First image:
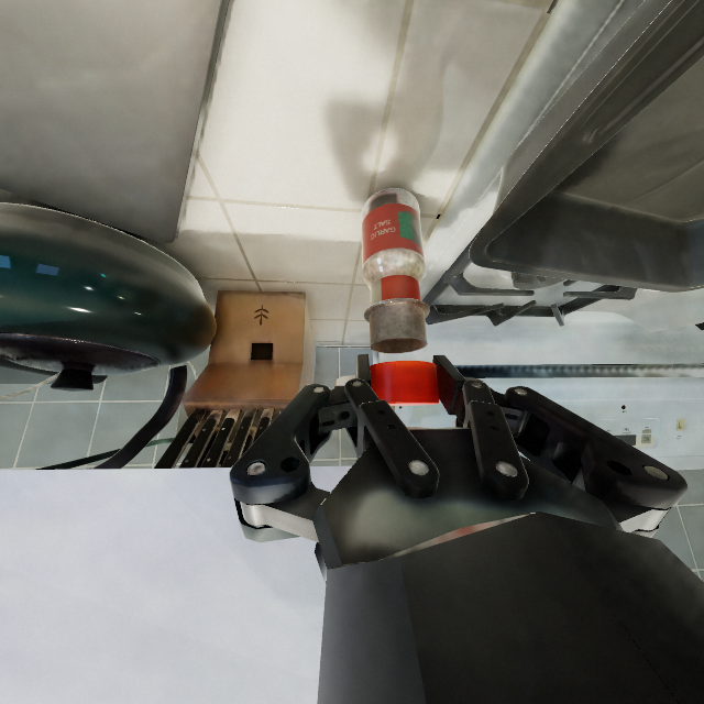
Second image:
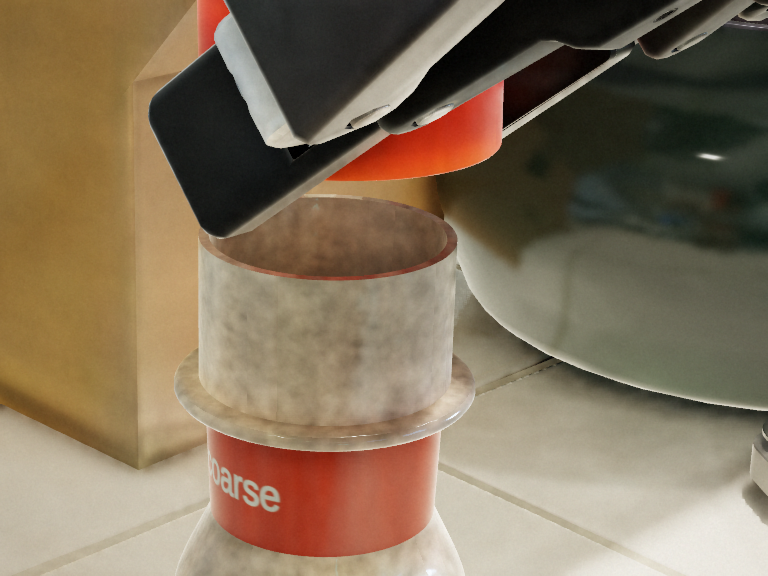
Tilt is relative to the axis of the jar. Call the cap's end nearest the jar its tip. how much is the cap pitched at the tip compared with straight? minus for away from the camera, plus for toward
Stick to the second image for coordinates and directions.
+2°
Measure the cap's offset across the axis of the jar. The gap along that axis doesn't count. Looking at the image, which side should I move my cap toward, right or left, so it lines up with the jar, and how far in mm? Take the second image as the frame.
Left, 3 mm
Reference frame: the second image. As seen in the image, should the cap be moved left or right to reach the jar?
Left
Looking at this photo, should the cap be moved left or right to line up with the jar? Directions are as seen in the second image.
It should be moved left.
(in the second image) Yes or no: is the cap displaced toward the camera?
Yes
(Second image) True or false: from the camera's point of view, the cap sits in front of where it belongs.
True
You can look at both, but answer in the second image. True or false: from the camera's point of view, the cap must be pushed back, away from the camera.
True
